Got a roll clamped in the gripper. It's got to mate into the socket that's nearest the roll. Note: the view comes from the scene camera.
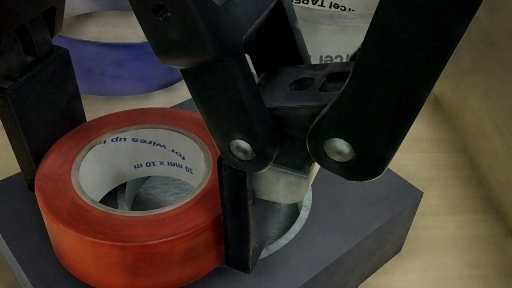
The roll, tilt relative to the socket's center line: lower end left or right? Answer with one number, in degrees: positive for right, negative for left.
1
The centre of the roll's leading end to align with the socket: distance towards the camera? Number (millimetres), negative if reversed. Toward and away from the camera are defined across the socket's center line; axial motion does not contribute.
-12.1
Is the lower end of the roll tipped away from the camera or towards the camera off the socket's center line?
towards
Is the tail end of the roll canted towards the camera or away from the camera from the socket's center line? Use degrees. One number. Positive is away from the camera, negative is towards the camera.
3
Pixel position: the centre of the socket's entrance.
(216, 186)
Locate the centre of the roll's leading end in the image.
(150, 215)
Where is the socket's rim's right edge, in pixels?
(302, 181)
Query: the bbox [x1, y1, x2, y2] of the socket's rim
[125, 130, 304, 259]
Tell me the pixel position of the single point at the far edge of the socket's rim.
(209, 129)
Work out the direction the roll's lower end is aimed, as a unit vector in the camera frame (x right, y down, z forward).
[-0.03, 0.78, 0.63]
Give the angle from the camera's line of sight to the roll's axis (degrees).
44
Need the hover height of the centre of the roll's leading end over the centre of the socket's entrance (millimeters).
2.6
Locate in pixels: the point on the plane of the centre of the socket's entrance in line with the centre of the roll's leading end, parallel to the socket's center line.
(151, 221)
